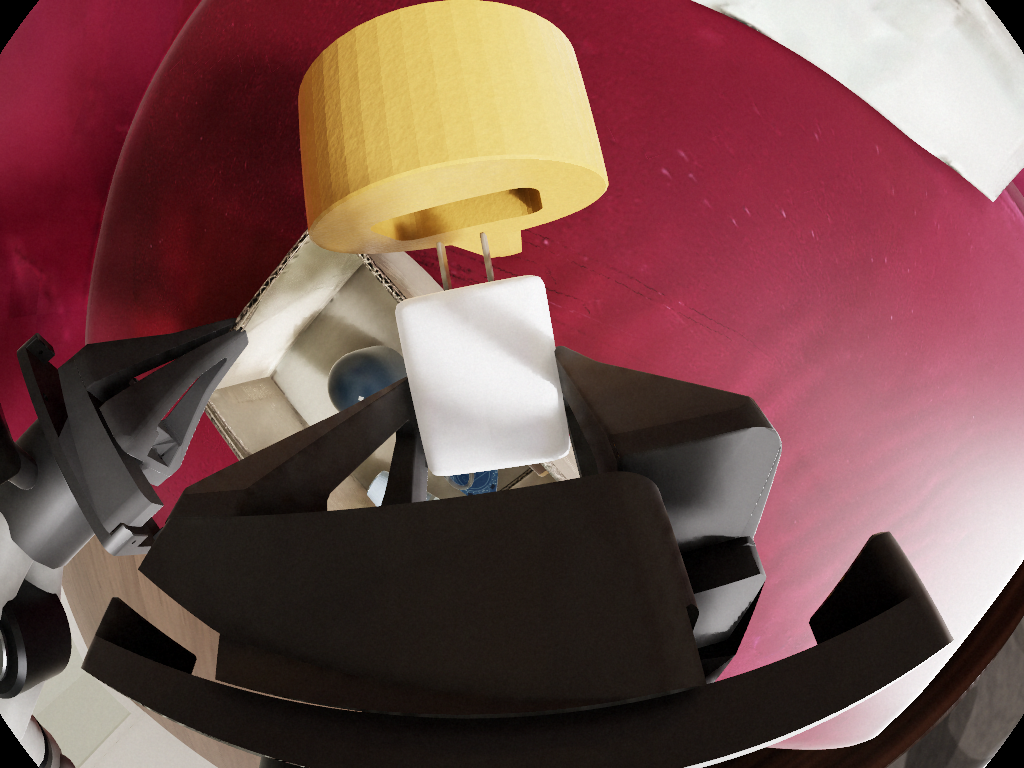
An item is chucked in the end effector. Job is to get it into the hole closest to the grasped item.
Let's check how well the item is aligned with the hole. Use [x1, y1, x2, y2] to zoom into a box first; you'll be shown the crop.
[280, 90, 670, 480]
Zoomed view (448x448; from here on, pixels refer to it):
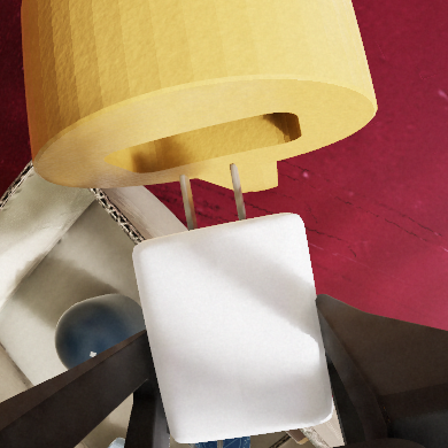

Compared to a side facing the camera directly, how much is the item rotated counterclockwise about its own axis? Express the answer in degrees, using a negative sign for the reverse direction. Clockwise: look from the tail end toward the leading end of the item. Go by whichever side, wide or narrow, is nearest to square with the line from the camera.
8

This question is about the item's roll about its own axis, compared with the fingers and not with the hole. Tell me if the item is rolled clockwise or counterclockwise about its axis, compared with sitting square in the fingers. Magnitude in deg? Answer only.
clockwise, 1 degree

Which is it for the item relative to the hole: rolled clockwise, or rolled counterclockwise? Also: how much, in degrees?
clockwise, 4 degrees

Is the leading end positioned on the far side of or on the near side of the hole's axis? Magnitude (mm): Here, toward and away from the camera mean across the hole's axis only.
far side, 2.4 mm

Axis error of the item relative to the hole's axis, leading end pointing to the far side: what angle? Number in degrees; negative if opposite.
0

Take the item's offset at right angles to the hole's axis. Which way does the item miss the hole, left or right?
left

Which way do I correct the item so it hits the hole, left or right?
right

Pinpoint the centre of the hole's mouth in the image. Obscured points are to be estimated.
[206, 145]

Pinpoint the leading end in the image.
[208, 170]

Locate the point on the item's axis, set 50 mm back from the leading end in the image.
[244, 366]

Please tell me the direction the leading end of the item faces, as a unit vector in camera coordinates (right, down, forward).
[-0.17, -0.97, -0.16]

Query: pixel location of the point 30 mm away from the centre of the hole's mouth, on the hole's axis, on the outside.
[228, 264]

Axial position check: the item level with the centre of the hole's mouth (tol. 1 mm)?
no

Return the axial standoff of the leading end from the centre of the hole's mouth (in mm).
5.8 mm

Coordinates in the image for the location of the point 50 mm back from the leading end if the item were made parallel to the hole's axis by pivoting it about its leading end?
[244, 365]
